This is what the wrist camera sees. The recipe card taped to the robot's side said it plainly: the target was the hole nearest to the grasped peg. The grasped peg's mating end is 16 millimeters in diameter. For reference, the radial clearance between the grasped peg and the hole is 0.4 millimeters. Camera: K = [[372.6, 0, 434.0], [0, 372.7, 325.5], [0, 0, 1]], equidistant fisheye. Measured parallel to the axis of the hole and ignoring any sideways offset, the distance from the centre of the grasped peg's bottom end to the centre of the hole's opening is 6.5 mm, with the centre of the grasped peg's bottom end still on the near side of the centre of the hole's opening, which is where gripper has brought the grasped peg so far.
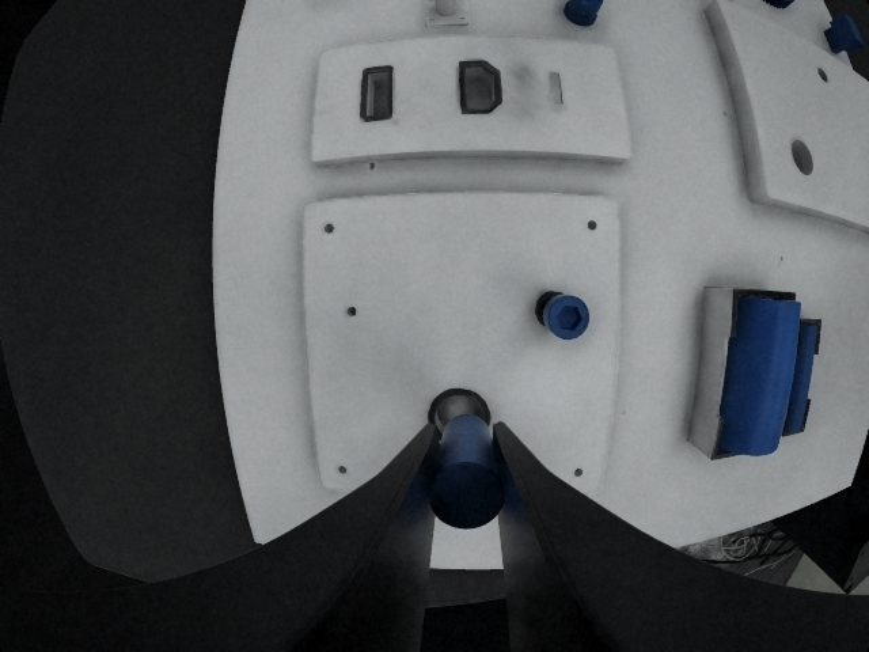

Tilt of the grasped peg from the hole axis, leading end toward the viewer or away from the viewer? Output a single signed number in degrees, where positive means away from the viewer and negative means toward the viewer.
9
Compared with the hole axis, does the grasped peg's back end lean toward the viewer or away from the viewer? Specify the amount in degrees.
Toward, 9°
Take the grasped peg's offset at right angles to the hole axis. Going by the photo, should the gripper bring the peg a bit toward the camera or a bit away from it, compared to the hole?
A bit toward the camera, 4 mm.
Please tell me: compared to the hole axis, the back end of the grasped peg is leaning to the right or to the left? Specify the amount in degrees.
Left, 1°
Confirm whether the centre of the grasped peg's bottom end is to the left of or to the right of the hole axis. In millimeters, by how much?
Right, 3 mm
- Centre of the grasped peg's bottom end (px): (466, 436)
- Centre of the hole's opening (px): (459, 418)
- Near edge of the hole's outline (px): (460, 395)
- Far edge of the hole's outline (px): (458, 440)
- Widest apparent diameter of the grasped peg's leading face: 48 px
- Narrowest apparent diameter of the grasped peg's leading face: 45 px
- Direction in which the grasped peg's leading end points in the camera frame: [0.09, 0.04, 0.99]
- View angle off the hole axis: 21°
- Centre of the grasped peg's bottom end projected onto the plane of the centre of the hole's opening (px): (466, 429)
